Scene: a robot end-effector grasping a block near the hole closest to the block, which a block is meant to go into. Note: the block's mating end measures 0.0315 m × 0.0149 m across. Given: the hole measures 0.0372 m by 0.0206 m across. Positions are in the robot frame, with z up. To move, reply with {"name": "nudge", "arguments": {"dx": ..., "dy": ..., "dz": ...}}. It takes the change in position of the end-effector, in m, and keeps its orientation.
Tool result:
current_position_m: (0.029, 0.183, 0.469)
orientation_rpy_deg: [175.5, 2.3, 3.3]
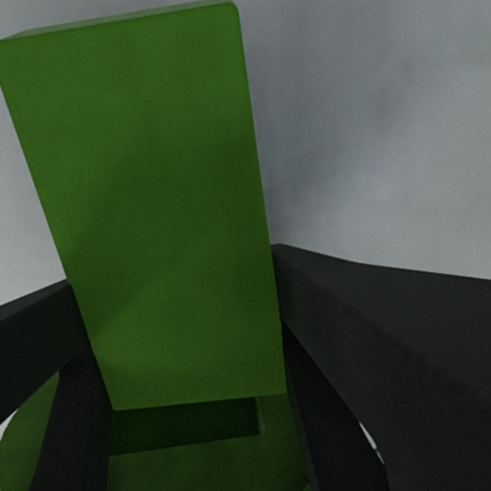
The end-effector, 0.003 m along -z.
{"name": "nudge", "arguments": {"dx": 0.000, "dy": 0.000, "dz": -0.003}}
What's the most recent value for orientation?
[175.5, 2.3, 3.3]
